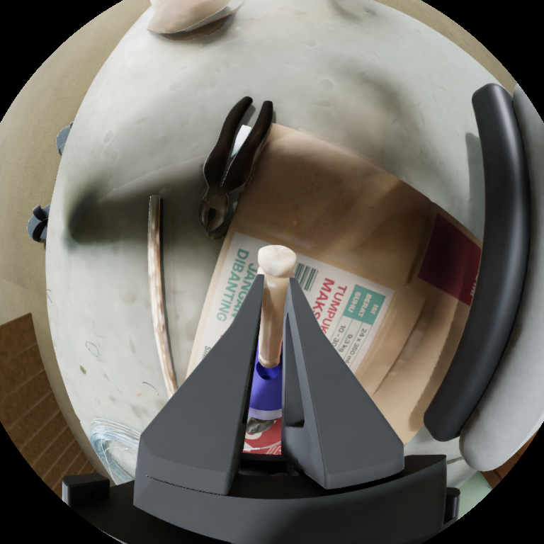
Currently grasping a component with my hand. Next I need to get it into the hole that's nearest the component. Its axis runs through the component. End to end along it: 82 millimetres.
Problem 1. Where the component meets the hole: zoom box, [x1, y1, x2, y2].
[210, 280, 320, 390]
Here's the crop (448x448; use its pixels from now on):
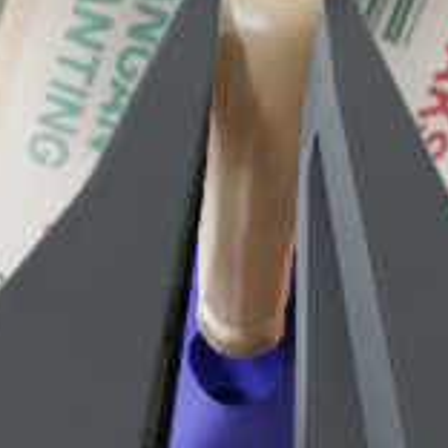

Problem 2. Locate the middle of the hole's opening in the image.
x=235, y=360

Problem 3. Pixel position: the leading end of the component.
x=239, y=322

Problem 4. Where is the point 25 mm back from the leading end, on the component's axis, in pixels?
x=247, y=233

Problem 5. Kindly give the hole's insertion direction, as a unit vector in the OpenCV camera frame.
[-0.04, 0.72, 0.69]

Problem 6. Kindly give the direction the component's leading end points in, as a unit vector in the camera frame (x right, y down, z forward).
[-0.05, 0.82, 0.57]

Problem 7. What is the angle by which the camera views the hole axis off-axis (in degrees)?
21

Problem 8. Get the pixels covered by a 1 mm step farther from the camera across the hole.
5.3

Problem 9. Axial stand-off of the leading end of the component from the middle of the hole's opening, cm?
0.49 cm

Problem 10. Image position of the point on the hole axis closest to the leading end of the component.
x=235, y=350

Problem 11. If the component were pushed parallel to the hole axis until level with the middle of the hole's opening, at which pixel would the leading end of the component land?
x=239, y=333

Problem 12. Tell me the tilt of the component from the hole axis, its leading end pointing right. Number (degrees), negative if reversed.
-1

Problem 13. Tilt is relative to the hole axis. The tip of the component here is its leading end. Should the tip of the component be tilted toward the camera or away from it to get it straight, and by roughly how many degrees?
Away from the camera, 9°

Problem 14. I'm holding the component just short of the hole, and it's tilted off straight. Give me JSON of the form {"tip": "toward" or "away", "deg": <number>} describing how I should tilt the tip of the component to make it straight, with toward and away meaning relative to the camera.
{"tip": "away", "deg": 9}

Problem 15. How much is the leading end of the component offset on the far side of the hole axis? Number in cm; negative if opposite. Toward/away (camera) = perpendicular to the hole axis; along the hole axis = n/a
+0.51

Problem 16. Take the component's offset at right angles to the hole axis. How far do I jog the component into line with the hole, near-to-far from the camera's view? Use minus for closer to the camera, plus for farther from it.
-5.1 mm
